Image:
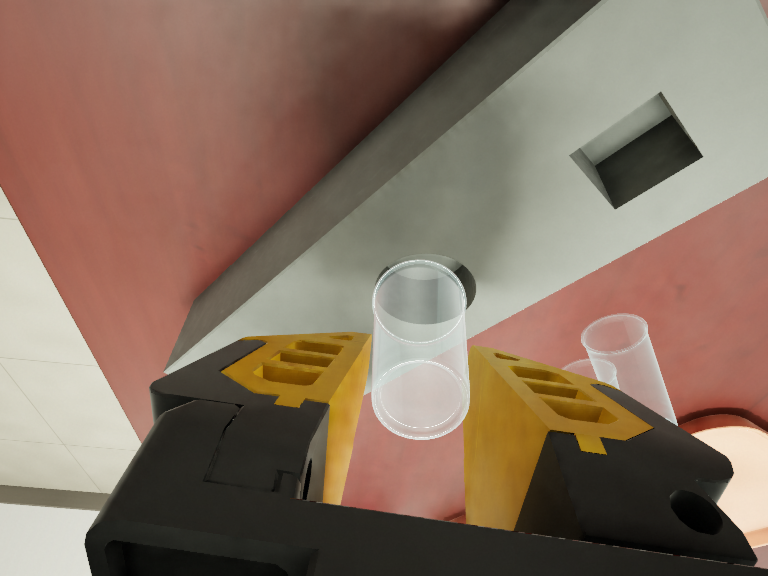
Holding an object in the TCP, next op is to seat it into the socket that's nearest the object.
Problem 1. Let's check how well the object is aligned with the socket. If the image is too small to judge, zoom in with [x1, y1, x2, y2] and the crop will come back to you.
[280, 160, 650, 530]
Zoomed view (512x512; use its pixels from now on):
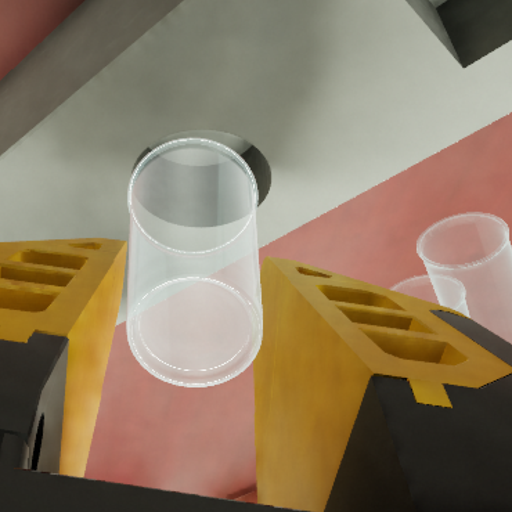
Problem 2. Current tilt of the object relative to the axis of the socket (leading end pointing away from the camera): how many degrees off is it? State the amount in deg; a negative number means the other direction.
22
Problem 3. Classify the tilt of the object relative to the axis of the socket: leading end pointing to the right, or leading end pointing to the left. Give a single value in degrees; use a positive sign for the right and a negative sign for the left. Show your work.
Leading end at [192, 198]
50 mm back along its center line: [194, 316]
If it were straight, that would be at [193, 387]
The difference has a component of 2.2 px to the right
At about 5.38 px/mm, that's 2.2 / 5.38 = 0.4 mm
Its rear end leans asin(0.4 / 50) = 0° that way
Answer: 0
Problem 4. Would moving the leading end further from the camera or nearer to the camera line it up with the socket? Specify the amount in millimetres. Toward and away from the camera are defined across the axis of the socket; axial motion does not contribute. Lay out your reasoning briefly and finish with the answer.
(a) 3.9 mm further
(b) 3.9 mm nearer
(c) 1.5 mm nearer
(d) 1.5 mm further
Leading end at [192, 198], socket at [200, 182]
Gap along the axis ≈ 6.9 mm
Pushed straight in, it lands at [192, 178]
Its miss has a component of 4.1 px nearer to the camera
Scale that way ≈ 2.76 px/mm
Offset = 4.1 / 2.76 = 1.5 mm
Answer: d
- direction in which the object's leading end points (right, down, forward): [0.06, -0.39, 0.92]
